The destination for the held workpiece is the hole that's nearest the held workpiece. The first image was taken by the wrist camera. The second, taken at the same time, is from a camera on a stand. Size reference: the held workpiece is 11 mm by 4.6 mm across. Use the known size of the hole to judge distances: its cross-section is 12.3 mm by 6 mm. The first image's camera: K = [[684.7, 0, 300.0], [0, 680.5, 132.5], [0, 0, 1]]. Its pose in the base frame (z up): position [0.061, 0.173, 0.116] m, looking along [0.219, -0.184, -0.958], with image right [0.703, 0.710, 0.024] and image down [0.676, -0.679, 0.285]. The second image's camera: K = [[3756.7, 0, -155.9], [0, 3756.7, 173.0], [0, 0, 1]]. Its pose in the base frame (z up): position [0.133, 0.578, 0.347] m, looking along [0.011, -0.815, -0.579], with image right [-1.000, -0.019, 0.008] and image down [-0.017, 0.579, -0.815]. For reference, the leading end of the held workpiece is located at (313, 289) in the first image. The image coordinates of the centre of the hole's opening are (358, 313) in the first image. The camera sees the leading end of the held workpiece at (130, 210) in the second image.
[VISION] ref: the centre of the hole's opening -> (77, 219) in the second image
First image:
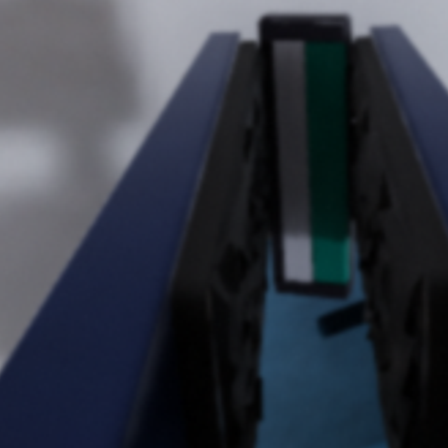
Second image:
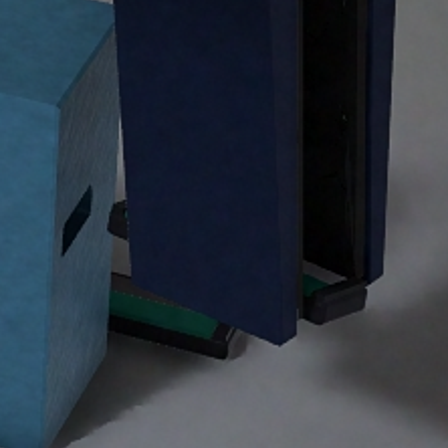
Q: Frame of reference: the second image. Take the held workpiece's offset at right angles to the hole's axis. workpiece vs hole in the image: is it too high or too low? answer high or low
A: high

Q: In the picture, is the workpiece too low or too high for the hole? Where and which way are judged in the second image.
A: It's too high in the picture.

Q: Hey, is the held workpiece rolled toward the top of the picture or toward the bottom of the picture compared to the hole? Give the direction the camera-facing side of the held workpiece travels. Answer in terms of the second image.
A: up

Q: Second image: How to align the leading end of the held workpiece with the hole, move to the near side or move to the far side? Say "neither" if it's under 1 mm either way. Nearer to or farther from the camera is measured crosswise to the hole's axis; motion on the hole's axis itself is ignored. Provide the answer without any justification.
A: near side

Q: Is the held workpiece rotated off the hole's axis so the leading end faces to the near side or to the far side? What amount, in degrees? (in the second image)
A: 19.2 deg to the far side

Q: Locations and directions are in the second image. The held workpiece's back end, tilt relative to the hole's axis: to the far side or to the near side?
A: near side
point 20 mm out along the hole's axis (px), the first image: (304, 192)
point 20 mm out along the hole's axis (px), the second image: (209, 253)
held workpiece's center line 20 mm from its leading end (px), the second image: (240, 258)
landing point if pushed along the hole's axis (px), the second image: (87, 199)
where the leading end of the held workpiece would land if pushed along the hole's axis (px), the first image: (330, 326)

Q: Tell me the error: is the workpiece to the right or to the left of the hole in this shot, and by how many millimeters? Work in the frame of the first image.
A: To the left, 4 millimeters
